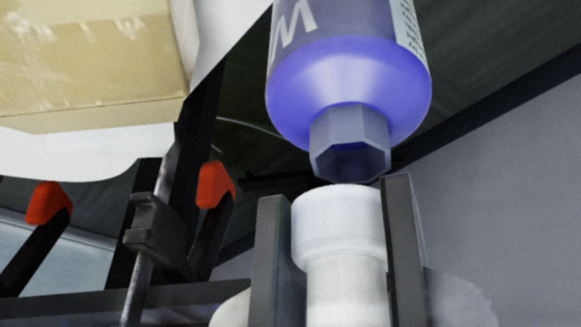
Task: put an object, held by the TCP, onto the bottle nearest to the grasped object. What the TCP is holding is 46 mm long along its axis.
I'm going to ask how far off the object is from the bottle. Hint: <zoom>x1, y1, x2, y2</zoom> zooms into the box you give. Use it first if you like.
<zoom>160, 47, 440, 327</zoom>
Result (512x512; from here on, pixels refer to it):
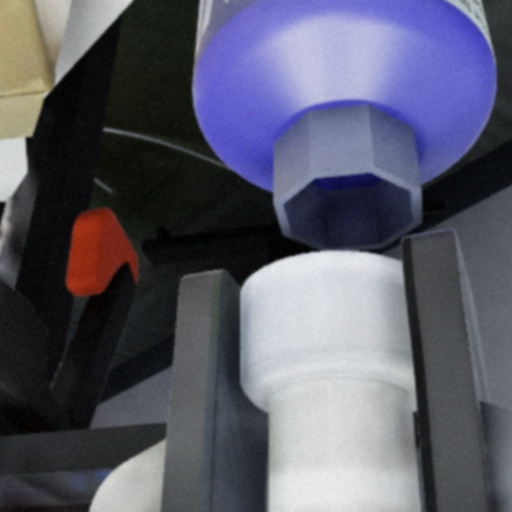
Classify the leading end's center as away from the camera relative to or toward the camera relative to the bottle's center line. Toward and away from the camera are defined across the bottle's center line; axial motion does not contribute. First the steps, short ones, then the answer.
Leading end at (335, 297), bottle at (348, 213)
Gap along the axis ≈ 11.3 mm
Pushed straight on, it lands at (332, 234)
Its miss has a component of 20.7 px away from the camera
Scale that way ≈ 3.58 px/mm
Offset = 20.7 / 3.58 = 5.8 mm
=> Away
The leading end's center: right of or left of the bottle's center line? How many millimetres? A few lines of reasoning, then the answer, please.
Leading end at (335, 297), bottle at (348, 213)
Gap along the axis ≈ 11.3 mm
Pushed straight on, it lands at (332, 234)
Its miss has a component of 17.1 px left
Scale that way ≈ 6.45 px/mm
Offset = 17.1 / 6.45 = 2.7 mm
=> Left, 2.7 mm
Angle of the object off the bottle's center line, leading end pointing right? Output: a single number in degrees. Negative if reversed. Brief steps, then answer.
Leading end at (335, 297)
30 mm back along its center line: (343, 504)
If it were straight, that would be at (344, 502)
The difference has a component of 0.6 px left
At about 7.77 px/mm, that's 0.6 / 7.77 = 0.1 mm
Its back end leans asin(0.1 / 30) = 0° that way
=> 0
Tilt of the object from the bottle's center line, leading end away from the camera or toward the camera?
Toward
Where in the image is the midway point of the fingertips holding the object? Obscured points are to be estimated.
(331, 286)
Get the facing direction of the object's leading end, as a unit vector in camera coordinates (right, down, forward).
[0.03, -0.84, 0.54]
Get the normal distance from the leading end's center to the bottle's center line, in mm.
6.4 mm
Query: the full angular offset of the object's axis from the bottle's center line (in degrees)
2 deg
